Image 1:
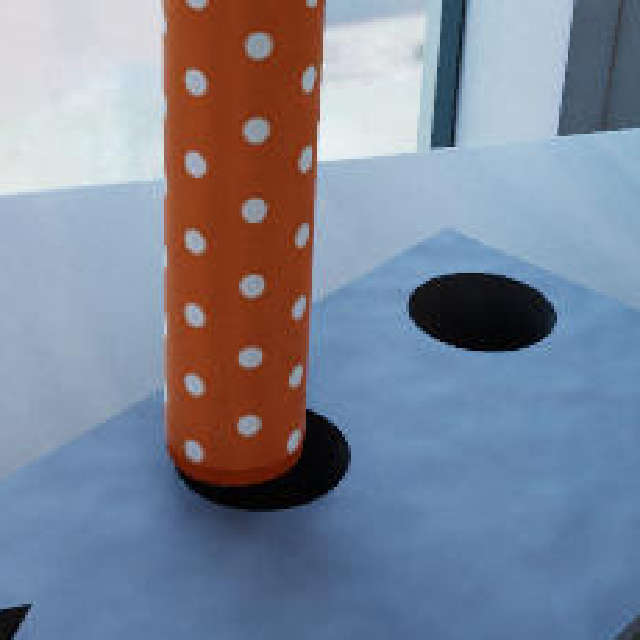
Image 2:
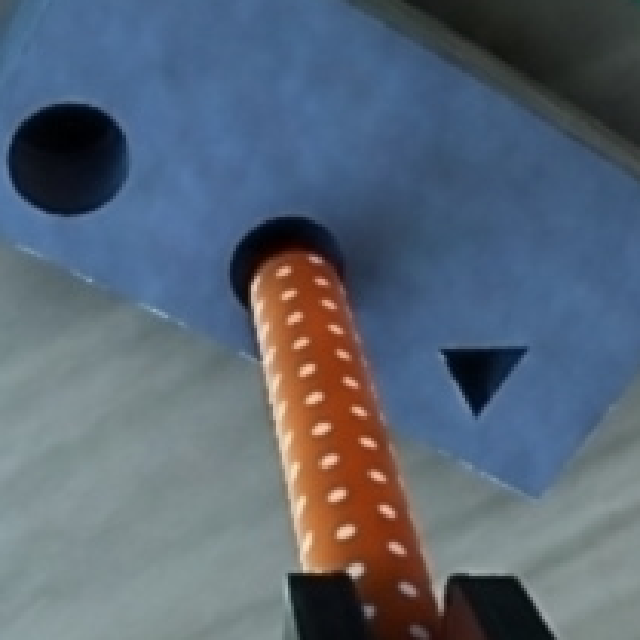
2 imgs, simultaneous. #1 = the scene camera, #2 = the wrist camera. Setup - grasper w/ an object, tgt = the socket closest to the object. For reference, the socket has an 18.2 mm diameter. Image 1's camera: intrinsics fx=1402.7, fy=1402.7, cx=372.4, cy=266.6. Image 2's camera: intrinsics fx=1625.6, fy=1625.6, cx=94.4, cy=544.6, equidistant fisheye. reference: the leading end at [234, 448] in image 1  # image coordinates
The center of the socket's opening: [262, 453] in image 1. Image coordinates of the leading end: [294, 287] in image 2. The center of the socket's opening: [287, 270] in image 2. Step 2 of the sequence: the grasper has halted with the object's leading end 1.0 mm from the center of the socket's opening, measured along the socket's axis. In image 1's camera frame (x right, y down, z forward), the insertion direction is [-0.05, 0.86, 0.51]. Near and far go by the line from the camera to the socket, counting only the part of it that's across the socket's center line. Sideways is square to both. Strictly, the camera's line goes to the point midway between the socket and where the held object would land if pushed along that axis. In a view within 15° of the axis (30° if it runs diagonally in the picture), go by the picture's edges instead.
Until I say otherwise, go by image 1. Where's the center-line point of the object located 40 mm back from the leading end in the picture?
[242, 80]
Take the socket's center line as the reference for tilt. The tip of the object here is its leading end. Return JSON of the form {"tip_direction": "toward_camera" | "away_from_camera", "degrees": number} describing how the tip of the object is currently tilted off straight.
{"tip_direction": "toward_camera", "degrees": 3}
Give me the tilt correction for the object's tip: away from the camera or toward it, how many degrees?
Away from the camera, 3°
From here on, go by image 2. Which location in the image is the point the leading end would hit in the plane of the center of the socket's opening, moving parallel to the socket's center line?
[293, 285]
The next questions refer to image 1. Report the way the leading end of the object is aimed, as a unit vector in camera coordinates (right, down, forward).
[-0.06, 0.89, 0.46]
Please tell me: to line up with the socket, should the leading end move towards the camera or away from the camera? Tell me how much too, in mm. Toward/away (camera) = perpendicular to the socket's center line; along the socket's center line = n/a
Away, 0.5 mm
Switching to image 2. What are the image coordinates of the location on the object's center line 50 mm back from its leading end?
[337, 458]
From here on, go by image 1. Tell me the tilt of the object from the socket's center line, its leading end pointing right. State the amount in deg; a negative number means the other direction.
-1
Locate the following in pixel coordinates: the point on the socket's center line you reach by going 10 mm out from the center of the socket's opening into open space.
[263, 374]
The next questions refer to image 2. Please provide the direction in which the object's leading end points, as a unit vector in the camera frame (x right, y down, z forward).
[-0.01, -0.58, 0.82]
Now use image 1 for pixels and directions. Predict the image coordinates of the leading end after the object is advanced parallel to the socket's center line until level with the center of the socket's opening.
[234, 456]
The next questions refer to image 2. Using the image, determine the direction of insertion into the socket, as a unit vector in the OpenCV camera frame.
[-0.06, -0.58, 0.82]
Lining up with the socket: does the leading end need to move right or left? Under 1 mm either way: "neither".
neither
